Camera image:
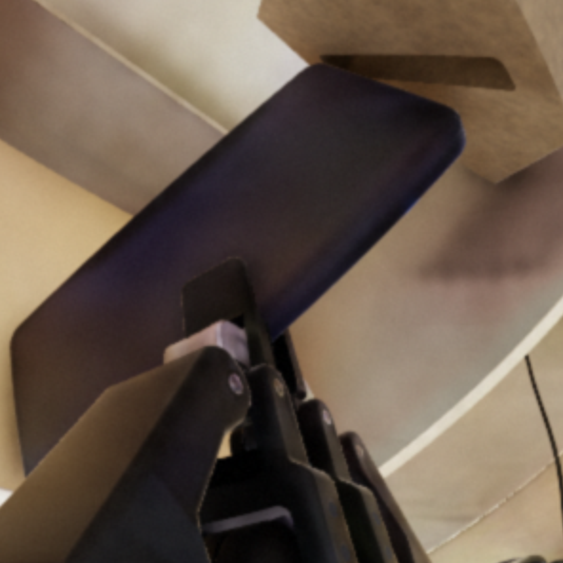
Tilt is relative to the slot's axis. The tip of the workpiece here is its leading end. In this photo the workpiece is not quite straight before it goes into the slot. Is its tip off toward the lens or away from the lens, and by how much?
Away from the lens, 3°

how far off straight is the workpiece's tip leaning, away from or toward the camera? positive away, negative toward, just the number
+3°

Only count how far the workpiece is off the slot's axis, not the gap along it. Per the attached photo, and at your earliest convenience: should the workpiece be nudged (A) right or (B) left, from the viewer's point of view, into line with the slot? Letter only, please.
A

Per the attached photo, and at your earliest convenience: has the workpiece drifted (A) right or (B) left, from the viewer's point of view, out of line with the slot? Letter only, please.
B

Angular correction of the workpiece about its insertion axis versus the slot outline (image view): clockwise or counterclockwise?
counterclockwise

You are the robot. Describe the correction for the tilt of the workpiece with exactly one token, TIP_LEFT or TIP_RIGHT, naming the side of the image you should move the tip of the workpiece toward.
TIP_LEFT

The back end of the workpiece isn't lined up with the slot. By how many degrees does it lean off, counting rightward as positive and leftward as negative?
-18°
